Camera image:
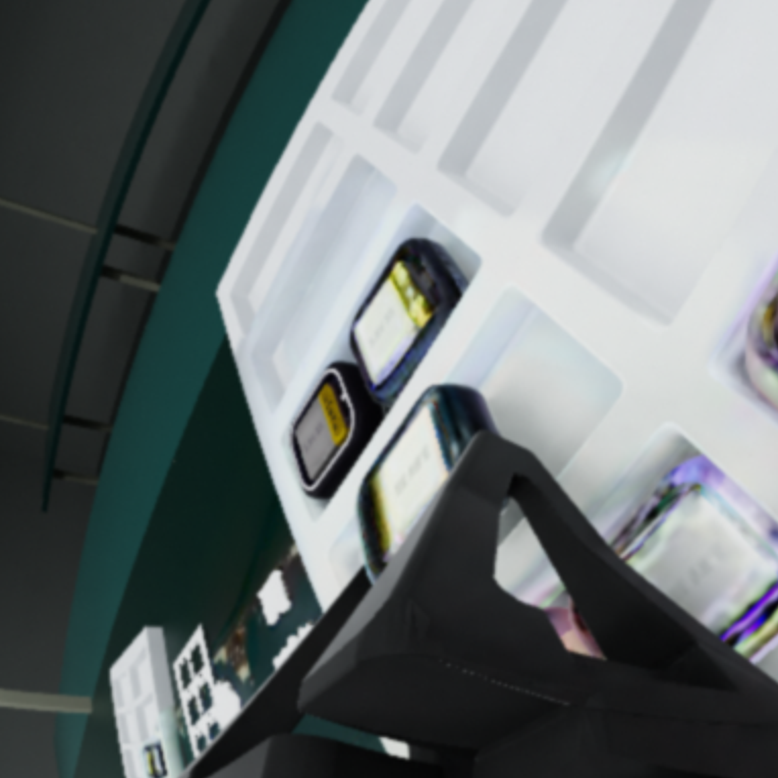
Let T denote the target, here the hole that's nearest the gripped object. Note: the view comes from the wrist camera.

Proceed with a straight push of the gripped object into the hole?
Not yet. Tilt the gripped object's tail end 11° toward the bottom of the picture and 9° nearer to the camera, pivoting on its leading end. Move the gripped object 9.0 mm further from the camera. Then push it straight in.
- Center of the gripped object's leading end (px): (445, 496)
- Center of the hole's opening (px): (438, 497)
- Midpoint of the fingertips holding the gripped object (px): (444, 511)
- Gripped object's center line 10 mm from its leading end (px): (411, 488)
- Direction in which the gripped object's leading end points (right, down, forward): [0.84, 0.38, 0.39]
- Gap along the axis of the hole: 5.5 mm
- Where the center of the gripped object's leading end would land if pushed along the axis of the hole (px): (461, 496)
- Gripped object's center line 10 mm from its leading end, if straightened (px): (414, 495)
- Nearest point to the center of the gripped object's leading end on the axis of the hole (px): (422, 497)
